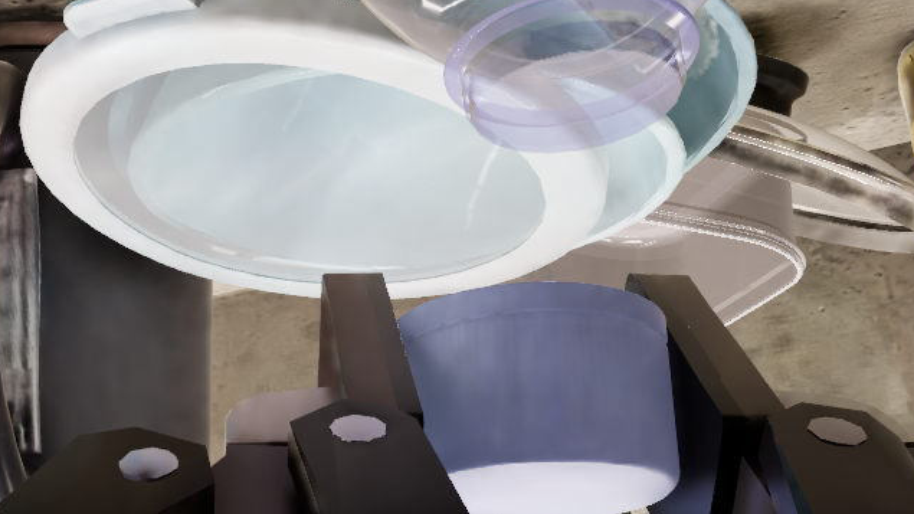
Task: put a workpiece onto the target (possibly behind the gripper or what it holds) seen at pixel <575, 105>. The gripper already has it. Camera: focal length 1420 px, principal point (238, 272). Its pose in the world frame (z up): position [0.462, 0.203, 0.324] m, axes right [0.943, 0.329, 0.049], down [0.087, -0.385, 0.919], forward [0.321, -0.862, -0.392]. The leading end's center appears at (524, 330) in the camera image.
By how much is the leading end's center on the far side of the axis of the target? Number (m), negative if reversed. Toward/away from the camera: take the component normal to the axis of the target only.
-0.0054

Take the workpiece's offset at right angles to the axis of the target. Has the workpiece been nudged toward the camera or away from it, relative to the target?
Toward it

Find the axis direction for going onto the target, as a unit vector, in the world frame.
[0.00, 0.00, -1.00]

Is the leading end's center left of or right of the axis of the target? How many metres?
Left, 0.0095 m

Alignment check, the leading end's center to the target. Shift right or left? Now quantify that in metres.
Right, 0.0095 m

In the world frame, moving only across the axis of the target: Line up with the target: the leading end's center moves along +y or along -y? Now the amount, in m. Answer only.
+y, 0.0009 m

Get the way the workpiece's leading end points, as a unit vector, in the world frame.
[0.04, 0.03, -1.00]

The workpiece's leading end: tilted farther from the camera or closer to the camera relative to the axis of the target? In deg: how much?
Closer, 0.2 degrees

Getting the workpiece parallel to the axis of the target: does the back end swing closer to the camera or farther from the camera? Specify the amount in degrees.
Closer, 0.2 degrees

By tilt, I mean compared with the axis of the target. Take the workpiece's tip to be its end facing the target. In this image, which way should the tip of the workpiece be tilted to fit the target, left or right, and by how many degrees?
Left, 3.0 degrees

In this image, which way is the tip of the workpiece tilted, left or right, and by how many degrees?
Right, 3.0 degrees

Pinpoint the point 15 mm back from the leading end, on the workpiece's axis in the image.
(534, 463)

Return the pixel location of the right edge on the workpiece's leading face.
(666, 318)

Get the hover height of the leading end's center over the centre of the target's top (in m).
0.0297 m

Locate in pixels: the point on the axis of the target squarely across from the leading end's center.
(612, 335)

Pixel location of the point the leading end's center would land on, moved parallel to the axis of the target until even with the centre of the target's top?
(492, 97)
